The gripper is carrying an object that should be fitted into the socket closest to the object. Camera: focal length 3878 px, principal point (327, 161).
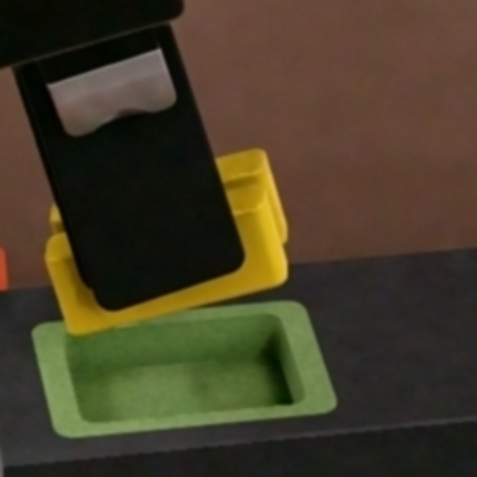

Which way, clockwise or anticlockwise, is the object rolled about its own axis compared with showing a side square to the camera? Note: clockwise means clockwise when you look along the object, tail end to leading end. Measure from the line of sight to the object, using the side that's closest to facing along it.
clockwise
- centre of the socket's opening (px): (182, 367)
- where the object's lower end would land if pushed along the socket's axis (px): (179, 366)
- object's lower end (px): (179, 280)

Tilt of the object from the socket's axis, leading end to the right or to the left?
right

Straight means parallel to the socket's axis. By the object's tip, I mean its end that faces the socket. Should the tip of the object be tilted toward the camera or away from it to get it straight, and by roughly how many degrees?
Away from the camera, 10°

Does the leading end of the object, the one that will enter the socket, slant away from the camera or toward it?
toward
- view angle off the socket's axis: 54°

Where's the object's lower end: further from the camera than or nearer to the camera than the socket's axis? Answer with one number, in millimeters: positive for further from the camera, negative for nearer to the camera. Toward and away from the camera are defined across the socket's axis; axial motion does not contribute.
0.1
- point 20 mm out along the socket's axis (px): (183, 252)

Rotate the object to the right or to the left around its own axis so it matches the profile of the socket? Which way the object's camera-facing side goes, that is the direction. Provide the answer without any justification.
right

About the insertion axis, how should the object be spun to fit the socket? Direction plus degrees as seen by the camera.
CCW 9°
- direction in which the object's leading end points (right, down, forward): [0.26, 0.89, 0.37]
